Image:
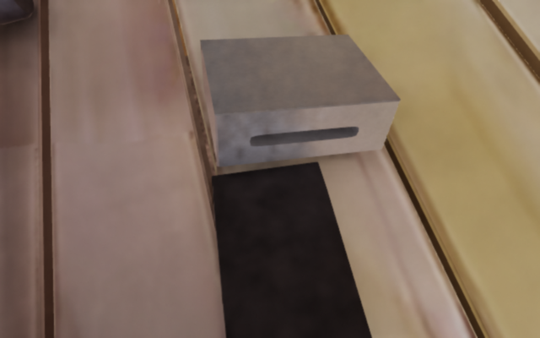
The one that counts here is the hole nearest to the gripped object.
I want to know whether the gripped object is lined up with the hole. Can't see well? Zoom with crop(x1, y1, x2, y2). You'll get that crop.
crop(100, 28, 410, 338)
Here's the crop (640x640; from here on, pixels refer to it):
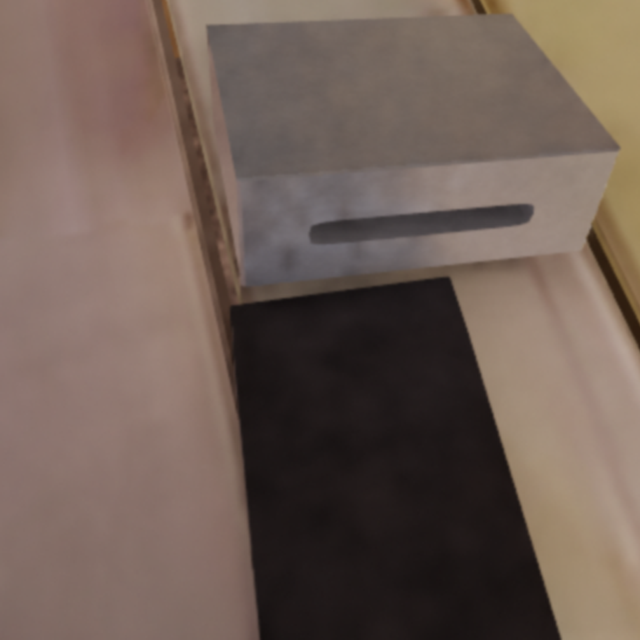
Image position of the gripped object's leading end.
(340, 291)
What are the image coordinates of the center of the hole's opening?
(424, 224)
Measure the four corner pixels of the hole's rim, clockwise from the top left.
(309, 223), (537, 201), (530, 224), (308, 246)
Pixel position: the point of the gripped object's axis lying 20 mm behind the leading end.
(360, 388)
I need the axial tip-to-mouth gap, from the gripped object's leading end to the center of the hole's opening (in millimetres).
1.6 mm
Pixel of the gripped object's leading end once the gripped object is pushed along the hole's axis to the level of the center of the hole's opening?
(339, 285)
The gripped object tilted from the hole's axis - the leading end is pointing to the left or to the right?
Right
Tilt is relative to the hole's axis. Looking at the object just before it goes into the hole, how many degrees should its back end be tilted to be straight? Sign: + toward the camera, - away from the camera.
+2°
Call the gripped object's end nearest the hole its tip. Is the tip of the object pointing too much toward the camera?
Yes
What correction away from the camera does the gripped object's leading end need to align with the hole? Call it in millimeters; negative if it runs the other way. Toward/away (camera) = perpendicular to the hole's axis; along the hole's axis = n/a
-6.5
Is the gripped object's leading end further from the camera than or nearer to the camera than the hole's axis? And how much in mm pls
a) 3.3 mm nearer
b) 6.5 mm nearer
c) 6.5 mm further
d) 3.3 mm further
c
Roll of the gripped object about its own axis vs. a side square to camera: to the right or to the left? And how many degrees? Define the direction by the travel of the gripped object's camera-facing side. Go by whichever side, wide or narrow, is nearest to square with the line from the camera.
Right, 5°
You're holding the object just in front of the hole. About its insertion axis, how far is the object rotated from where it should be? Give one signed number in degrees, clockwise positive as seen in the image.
-6°
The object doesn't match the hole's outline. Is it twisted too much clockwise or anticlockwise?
anticlockwise
